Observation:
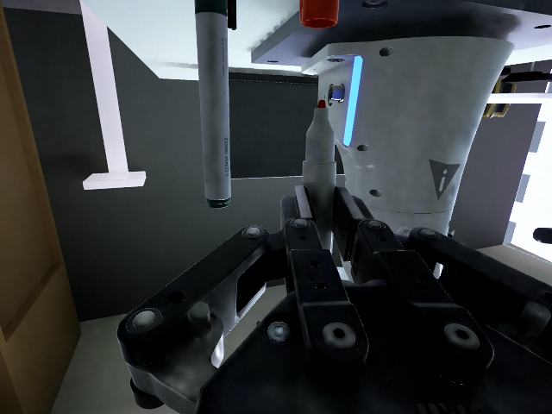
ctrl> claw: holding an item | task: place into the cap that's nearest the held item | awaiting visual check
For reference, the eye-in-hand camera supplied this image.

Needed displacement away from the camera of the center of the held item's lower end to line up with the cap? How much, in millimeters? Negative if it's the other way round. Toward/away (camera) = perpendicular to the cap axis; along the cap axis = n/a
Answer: 5

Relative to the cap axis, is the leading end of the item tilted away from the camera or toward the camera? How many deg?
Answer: away, 4°

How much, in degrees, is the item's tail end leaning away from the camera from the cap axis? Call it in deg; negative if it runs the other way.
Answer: -4
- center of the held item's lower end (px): [322, 99]
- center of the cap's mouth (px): [319, 23]
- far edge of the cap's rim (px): [319, 27]
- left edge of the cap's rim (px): [303, 23]
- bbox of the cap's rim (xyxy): [303, 18, 334, 27]
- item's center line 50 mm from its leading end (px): [317, 199]
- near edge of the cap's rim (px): [319, 18]
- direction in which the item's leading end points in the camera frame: [0.01, -0.97, -0.24]
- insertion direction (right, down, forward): [0.01, -0.95, -0.31]
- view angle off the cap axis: 76°
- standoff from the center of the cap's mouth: 34 mm
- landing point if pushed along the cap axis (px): [326, 20]
